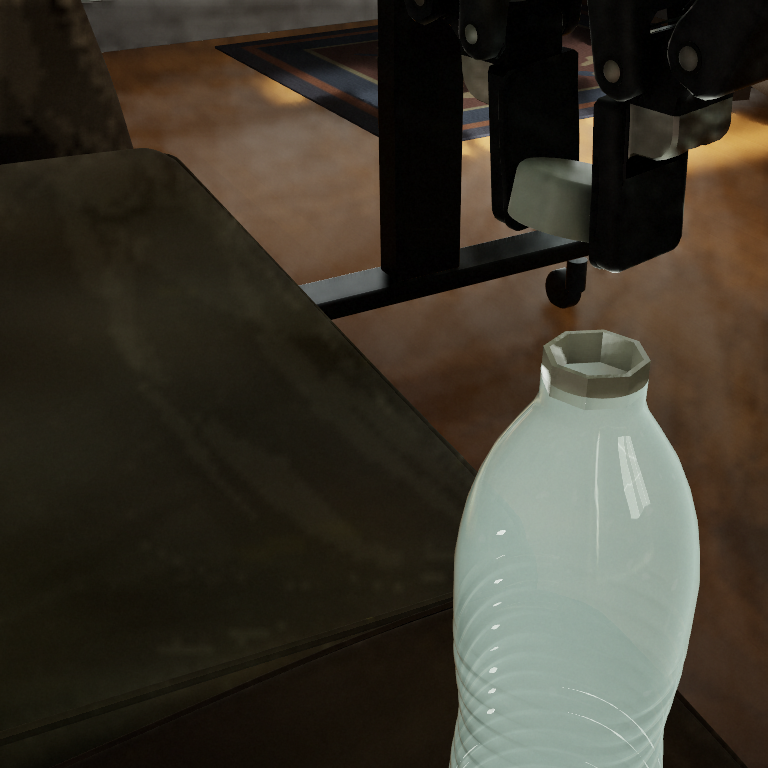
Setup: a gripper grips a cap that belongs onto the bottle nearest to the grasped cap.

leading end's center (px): [571, 224]
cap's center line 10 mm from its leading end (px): [581, 181]
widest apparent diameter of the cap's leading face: 132 px
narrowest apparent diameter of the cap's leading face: 29 px
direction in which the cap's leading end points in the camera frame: [-0.16, 0.91, 0.39]
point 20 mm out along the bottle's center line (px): [603, 273]
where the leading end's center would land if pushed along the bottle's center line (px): [563, 335]
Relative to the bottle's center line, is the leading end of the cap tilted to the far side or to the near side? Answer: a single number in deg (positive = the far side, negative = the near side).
-8
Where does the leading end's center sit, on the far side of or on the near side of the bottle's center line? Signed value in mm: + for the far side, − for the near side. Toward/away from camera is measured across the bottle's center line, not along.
7.6
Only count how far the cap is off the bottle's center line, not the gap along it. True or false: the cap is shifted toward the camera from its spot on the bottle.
False
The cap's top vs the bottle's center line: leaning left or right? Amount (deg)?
9° right
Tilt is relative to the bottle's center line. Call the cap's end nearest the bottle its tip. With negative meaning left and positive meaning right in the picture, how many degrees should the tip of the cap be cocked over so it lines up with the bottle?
9°
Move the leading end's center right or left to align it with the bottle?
right
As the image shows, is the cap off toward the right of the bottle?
No
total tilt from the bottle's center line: 12°
